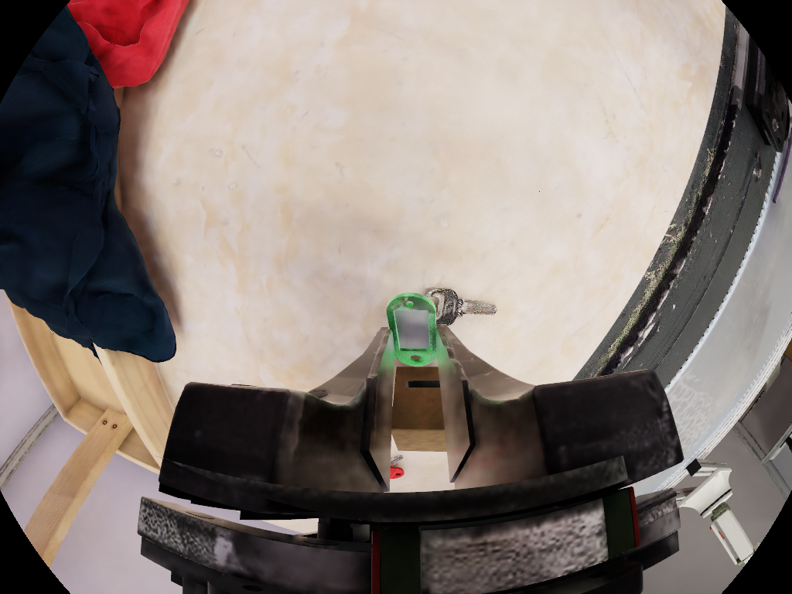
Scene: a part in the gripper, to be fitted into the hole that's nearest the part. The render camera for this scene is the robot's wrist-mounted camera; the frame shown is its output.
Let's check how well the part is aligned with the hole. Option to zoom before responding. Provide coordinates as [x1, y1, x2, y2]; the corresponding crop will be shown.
[350, 280, 510, 440]
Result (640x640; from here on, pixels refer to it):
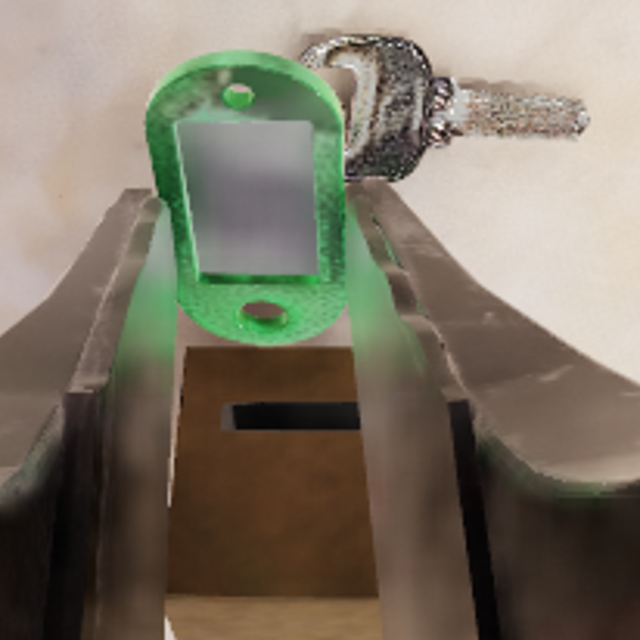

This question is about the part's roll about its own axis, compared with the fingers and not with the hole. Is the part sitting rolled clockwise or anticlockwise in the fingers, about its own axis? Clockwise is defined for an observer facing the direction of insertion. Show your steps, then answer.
Across its leading end, its midline runs from (226,337) to (305,339)
Square in the fingers, that would run from (226,341) to (305,335)
So it's rolled about 7° clockwise
Answer: clockwise

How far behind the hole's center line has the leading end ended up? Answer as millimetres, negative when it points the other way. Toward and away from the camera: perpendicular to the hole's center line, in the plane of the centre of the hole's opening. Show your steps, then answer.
Leading end at (265,338), hole at (314,416)
Gap along the axis ≈ 16.1 mm
Pushed straight in, it lands at (272,398)
Its miss has a component of 21.4 px away from the viewer
Scale that way ≈ 6.01 px/mm
Offset = 21.4 / 6.01 = 3.6 mm
Answer: +3.6

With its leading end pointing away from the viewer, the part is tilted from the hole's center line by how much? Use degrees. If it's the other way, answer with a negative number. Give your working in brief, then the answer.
If it were straight, the part would be seen about 33° from end-on
It's seen about 37° from end-on
Its rear end leans 37 - 33 = 4° away from the viewer, so its leading end points toward the viewer
Answer: -4
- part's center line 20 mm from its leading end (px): (255,239)
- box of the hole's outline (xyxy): [229, 402, 399, 430]
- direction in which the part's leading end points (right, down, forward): [0.11, 0.76, 0.64]
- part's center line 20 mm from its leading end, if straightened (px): (255,249)
